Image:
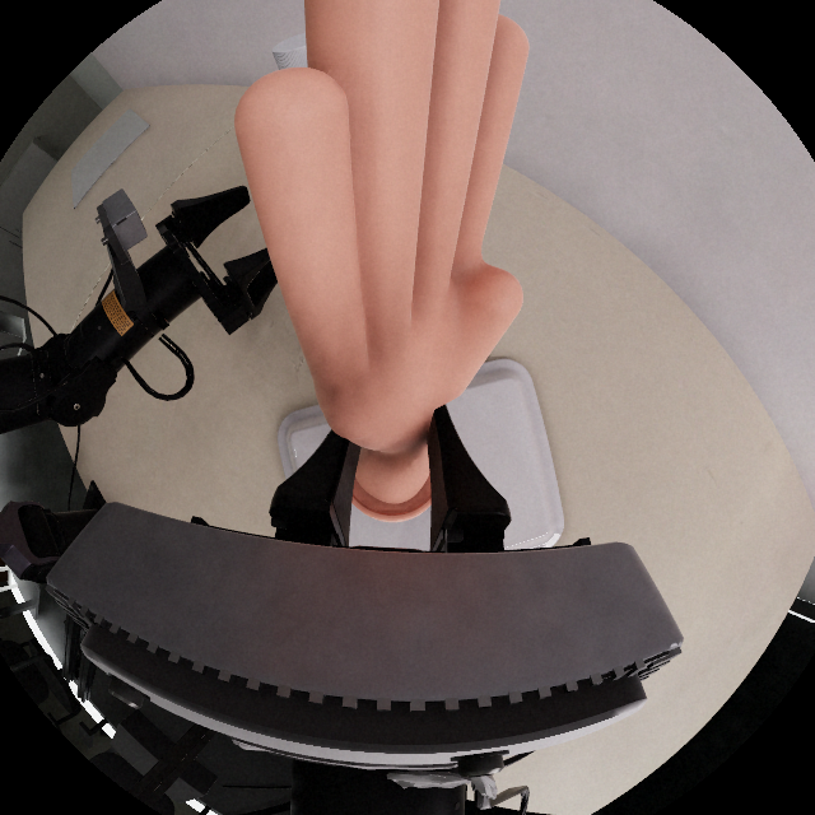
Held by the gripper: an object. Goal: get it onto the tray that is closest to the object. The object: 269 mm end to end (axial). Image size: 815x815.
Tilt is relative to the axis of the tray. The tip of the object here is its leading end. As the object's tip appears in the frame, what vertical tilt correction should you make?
Tip tilted up
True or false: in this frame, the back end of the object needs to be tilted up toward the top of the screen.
False
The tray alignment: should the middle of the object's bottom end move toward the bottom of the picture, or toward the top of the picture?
Down
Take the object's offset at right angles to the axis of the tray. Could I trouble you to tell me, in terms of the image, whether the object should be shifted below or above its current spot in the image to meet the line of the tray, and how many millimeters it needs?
Below, 16.2 mm
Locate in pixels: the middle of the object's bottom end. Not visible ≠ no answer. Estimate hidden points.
(392,473)
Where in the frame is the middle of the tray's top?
(419,487)
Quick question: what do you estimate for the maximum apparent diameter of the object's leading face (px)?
98 px
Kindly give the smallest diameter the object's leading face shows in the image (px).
95 px
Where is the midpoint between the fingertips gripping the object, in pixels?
(397,412)
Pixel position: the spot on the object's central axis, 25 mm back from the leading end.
(392,465)
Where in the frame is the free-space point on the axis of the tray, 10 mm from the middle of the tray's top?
(418,489)
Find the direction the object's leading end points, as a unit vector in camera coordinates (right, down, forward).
[-0.03, 0.41, 0.91]
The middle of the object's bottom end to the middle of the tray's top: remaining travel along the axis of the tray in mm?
Hard to tell from nearly end-on: roughly 10 to 40 mm. A side view would help.
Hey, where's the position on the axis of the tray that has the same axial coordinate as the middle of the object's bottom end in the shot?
(417,494)
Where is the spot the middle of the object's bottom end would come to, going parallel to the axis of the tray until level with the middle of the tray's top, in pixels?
(397,469)
